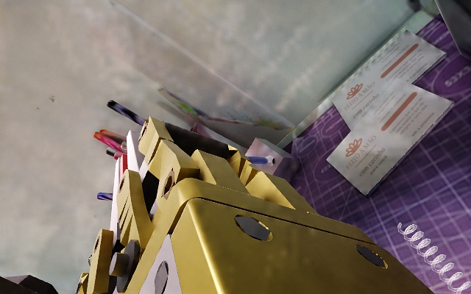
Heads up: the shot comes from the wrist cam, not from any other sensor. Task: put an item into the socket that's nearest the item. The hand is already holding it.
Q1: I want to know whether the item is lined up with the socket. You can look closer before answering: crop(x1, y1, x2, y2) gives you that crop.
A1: crop(200, 130, 300, 230)
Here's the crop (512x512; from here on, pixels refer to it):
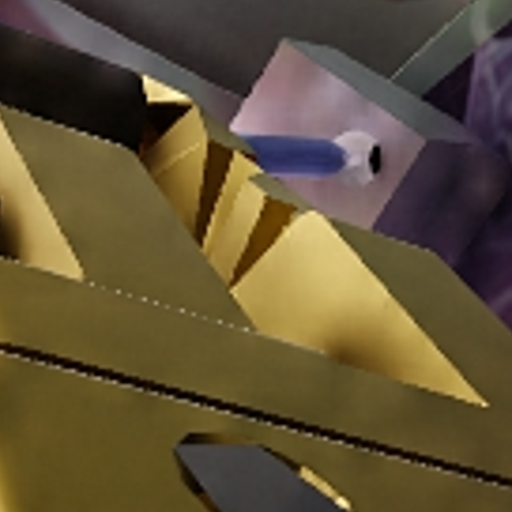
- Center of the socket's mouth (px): x=354, y=158
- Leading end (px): x=359, y=159
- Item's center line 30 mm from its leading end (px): x=281, y=156
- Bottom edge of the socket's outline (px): x=354, y=187
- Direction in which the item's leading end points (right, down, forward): [0.53, 0.06, 0.85]
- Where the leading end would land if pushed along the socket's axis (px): x=362, y=159
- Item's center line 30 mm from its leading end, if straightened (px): x=295, y=157
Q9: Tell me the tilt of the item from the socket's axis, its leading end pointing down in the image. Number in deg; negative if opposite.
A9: 0
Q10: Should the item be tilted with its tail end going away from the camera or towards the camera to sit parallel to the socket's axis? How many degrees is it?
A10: Towards, 5°
